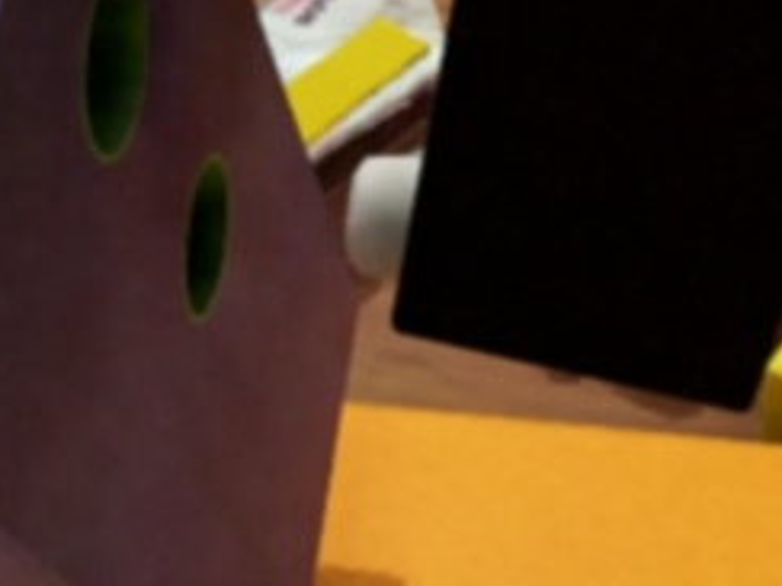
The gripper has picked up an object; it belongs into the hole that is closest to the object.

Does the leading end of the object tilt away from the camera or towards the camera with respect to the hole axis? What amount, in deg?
0 degrees
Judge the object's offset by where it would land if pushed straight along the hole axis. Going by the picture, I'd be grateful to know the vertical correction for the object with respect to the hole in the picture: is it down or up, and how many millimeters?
Down, 3 mm
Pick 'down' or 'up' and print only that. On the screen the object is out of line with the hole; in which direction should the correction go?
down
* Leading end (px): [346, 215]
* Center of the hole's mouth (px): [207, 237]
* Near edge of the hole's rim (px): [186, 236]
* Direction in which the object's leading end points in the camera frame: [-0.98, -0.06, 0.20]
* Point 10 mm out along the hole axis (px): [342, 251]
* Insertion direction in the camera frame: [-0.98, -0.08, 0.20]
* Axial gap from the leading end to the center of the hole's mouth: 10 mm
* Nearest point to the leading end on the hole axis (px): [348, 252]
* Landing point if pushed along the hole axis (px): [203, 201]
